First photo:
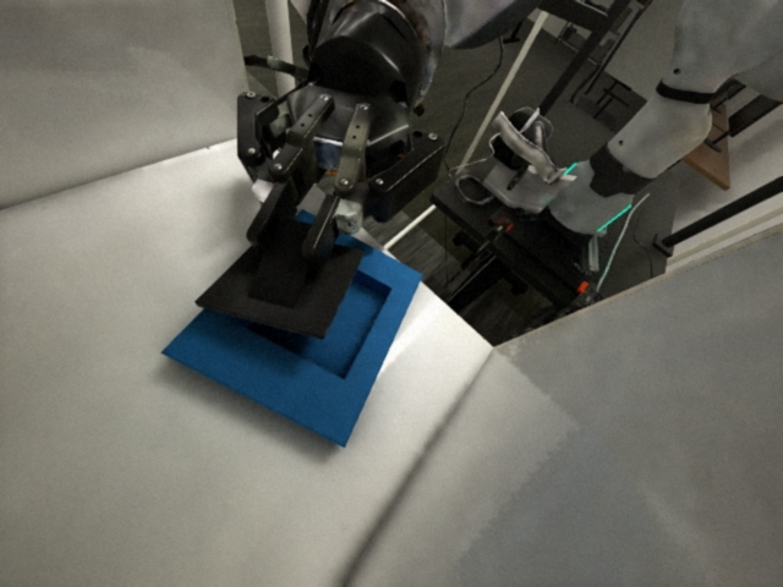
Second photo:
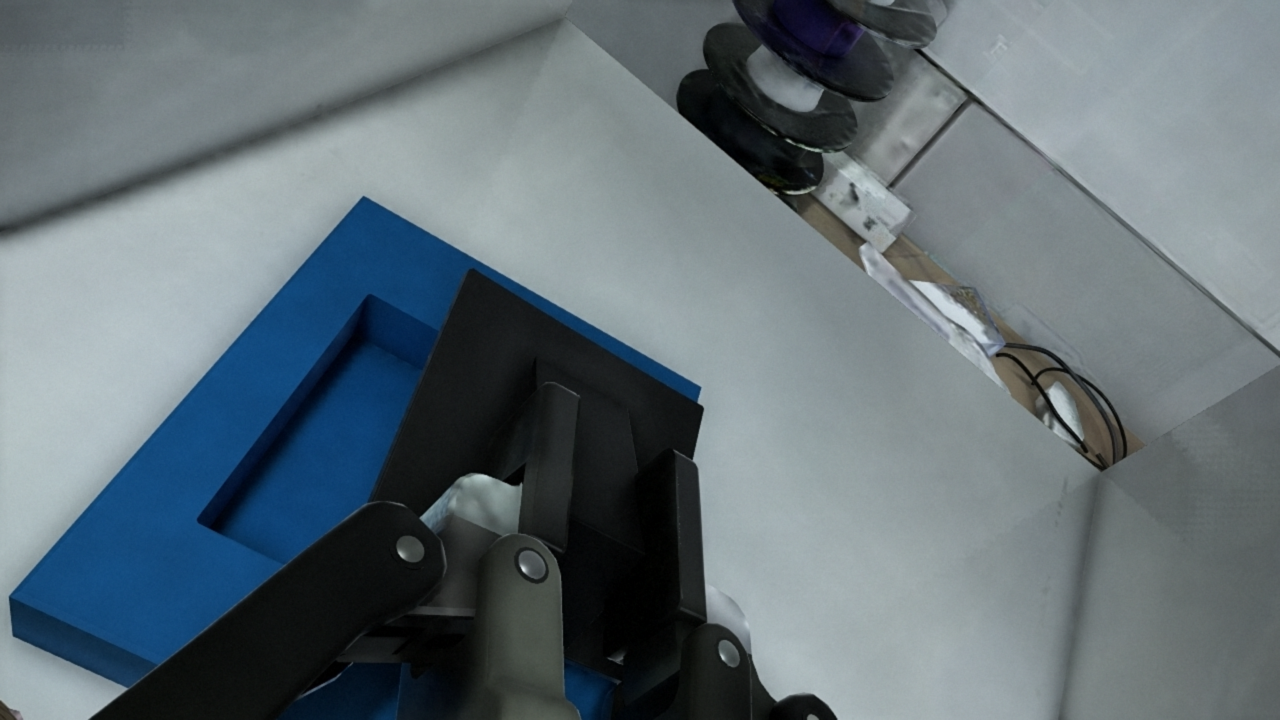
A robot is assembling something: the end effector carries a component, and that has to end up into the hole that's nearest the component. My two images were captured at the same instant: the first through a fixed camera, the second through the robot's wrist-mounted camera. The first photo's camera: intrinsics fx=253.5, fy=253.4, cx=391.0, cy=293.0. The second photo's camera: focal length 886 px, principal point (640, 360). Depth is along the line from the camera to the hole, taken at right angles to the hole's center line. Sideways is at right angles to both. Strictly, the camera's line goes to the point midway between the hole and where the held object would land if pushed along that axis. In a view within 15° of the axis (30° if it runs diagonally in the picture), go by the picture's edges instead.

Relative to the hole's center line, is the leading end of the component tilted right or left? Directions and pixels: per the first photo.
right

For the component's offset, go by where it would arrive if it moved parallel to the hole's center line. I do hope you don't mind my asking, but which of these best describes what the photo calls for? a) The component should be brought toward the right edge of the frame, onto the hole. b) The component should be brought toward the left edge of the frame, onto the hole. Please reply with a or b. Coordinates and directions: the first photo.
a

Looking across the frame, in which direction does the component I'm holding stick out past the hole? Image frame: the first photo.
To the left.

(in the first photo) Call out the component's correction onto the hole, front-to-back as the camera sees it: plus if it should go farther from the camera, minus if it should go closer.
-10.6 mm

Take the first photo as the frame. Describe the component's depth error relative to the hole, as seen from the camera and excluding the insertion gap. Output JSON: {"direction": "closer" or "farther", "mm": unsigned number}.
{"direction": "farther", "mm": 10.6}

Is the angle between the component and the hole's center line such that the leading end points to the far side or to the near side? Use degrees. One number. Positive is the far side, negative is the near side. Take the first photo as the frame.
-15

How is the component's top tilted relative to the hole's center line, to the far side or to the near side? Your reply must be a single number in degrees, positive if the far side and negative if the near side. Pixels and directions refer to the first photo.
+15

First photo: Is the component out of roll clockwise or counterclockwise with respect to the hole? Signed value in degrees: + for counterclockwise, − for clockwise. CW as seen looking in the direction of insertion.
+9

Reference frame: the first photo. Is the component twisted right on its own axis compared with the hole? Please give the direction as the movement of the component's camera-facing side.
yes

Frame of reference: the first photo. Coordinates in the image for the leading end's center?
(292, 278)

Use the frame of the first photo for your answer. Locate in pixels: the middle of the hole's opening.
(324, 303)

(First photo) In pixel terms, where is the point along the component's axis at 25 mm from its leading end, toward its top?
(284, 243)

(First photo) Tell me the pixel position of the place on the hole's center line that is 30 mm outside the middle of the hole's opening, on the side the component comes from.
(326, 280)

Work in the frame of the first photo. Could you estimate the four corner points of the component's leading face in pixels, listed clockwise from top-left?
(270, 232), (364, 255), (323, 341), (197, 307)

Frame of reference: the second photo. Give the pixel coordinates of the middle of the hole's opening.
(436, 466)

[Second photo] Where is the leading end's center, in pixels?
(545, 477)

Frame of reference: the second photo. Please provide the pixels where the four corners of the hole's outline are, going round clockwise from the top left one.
(369, 292), (613, 426), (519, 679), (194, 521)

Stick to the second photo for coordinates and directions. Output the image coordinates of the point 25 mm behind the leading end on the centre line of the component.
(612, 446)

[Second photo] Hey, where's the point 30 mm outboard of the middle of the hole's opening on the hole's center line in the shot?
(481, 390)

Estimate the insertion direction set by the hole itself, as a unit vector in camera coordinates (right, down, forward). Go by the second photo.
[-0.45, 0.57, 0.68]

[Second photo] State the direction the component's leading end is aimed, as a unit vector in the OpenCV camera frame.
[-0.59, 0.34, 0.74]

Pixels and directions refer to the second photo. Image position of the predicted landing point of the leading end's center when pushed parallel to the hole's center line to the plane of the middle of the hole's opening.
(522, 508)

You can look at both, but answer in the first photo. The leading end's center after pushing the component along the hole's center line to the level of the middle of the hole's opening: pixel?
(294, 288)

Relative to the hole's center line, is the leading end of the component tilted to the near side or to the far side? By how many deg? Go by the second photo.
far side, 8°

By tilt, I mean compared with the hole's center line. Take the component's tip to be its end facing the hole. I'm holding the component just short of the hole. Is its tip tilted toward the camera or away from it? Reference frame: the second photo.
Away from the camera.

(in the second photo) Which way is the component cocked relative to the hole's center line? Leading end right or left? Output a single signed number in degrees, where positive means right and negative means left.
-14

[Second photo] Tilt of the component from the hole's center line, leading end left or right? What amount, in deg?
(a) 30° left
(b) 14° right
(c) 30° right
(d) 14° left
d
